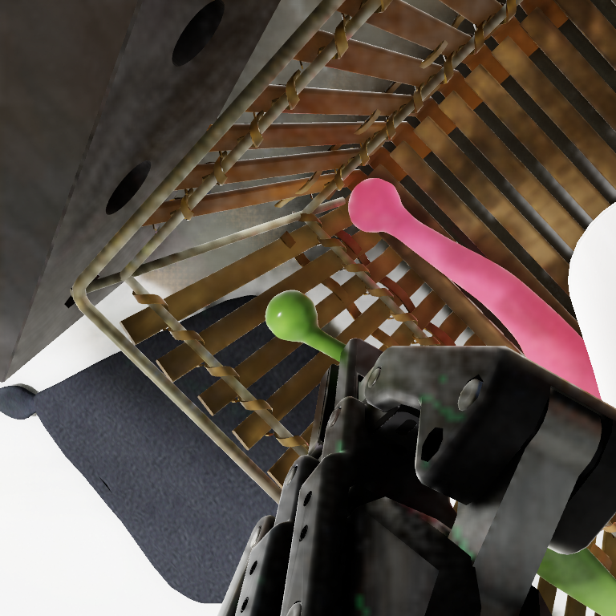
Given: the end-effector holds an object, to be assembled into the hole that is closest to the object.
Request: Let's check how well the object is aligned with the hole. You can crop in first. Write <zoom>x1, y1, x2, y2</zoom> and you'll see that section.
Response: <zoom>10, 30, 360, 380</zoom>
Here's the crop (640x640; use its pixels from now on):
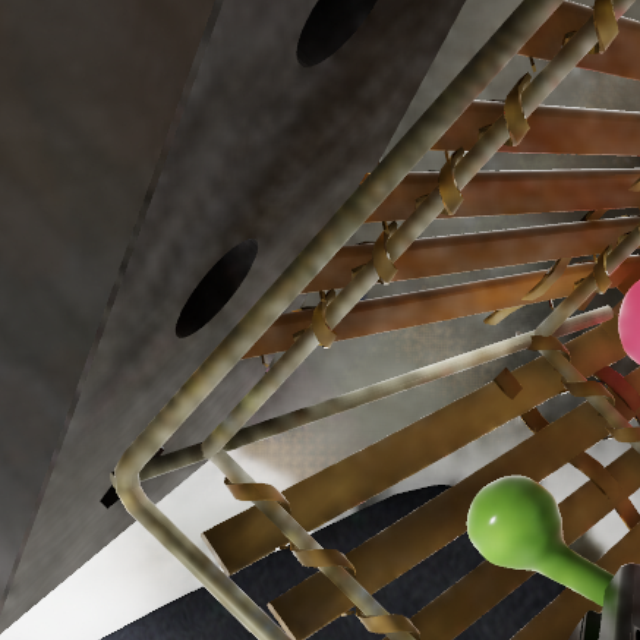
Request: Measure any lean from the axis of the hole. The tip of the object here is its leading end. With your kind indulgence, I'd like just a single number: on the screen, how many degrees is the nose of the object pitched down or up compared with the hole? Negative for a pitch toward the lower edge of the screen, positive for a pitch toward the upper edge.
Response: +1.7°
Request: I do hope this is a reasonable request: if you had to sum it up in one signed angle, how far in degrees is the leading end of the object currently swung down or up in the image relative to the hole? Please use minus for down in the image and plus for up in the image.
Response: +1.7°
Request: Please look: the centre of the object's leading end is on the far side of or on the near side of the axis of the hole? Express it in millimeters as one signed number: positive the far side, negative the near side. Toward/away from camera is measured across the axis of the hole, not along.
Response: -4.6
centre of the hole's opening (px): [217, 289]
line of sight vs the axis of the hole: 74.6°
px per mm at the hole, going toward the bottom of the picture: 6.1
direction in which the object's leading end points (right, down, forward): [-0.73, -0.67, -0.09]
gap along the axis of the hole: 54.5 mm
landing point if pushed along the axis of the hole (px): [223, 270]
